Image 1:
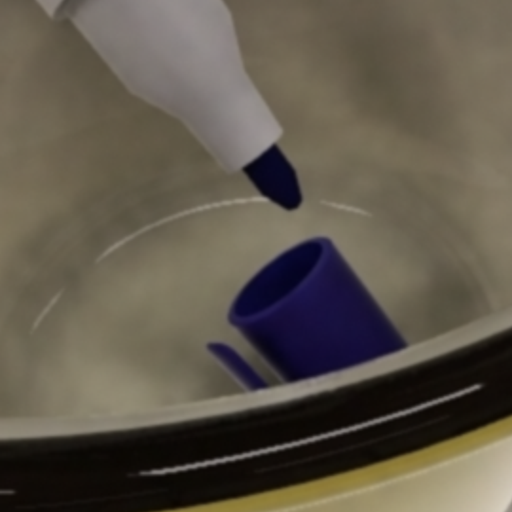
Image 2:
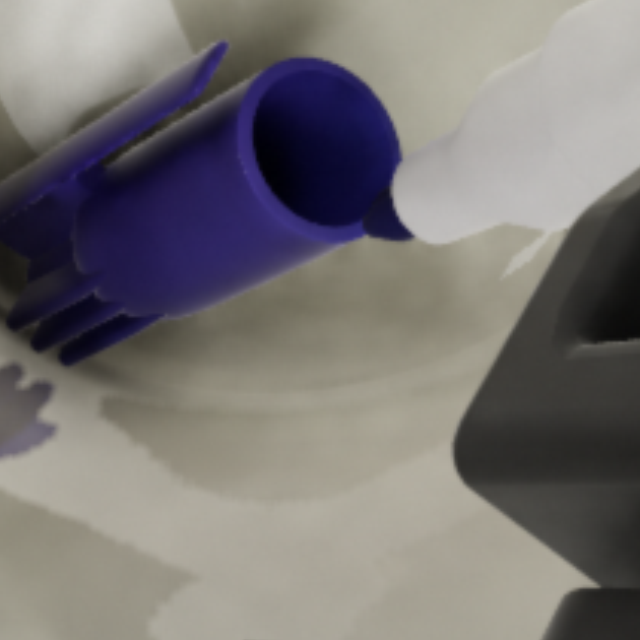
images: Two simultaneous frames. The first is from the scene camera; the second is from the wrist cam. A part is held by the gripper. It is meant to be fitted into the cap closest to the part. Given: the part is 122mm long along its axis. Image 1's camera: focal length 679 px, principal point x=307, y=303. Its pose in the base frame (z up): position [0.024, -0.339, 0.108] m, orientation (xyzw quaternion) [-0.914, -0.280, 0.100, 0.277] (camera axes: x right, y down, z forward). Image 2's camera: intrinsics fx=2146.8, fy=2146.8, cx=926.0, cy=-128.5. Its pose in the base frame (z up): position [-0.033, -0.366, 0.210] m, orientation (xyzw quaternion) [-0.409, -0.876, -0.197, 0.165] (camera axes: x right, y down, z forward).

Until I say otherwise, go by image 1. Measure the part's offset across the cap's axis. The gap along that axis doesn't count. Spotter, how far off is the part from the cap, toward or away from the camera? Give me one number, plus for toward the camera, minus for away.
+6 mm

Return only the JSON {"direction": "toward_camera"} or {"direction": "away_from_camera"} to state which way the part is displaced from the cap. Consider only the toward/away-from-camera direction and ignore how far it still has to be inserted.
{"direction": "toward_camera"}

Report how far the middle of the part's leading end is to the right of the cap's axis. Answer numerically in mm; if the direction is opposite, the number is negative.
7

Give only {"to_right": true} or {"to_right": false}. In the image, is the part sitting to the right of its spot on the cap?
{"to_right": true}
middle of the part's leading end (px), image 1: x=297, y=208
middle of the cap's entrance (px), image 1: x=277, y=278
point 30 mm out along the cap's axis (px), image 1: x=102, y=65
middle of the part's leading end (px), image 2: x=369, y=227
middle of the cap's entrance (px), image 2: x=324, y=147
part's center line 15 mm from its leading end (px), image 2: x=496, y=166
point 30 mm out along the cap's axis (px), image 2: x=569, y=16
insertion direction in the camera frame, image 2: [-0.75, 0.39, 0.54]
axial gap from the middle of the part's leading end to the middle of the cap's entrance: 7 mm
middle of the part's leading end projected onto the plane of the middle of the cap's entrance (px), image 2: x=317, y=252
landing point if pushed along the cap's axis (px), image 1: x=333, y=254
